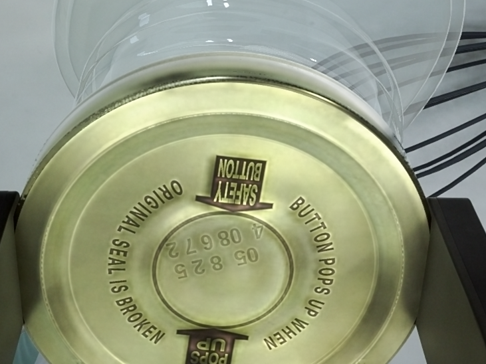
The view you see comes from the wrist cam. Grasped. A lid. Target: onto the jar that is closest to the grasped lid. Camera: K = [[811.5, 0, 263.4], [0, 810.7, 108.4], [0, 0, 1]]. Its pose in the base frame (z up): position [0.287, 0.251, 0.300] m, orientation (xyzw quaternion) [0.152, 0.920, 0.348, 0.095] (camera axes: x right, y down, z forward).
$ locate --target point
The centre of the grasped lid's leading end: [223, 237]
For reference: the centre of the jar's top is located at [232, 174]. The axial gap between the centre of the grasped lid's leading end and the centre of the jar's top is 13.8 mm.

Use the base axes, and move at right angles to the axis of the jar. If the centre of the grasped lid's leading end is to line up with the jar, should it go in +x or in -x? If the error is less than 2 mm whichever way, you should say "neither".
neither
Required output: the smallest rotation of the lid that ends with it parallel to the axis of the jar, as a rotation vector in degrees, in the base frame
[-15, 13, 0]
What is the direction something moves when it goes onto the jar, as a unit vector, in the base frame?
[0.00, 0.00, -1.00]
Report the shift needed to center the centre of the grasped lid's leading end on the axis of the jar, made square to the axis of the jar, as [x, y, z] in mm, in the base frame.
[-0.3, -0.4, 0.0]
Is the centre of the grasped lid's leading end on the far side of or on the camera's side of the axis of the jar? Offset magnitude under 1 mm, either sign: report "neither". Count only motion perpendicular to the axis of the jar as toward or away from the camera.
neither
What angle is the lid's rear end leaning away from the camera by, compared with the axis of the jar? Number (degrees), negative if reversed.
-19
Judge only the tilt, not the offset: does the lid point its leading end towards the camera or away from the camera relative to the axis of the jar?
away
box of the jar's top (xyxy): [64, 40, 401, 275]
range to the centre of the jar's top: 14.4 cm
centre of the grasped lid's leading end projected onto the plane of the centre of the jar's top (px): [232, 176]
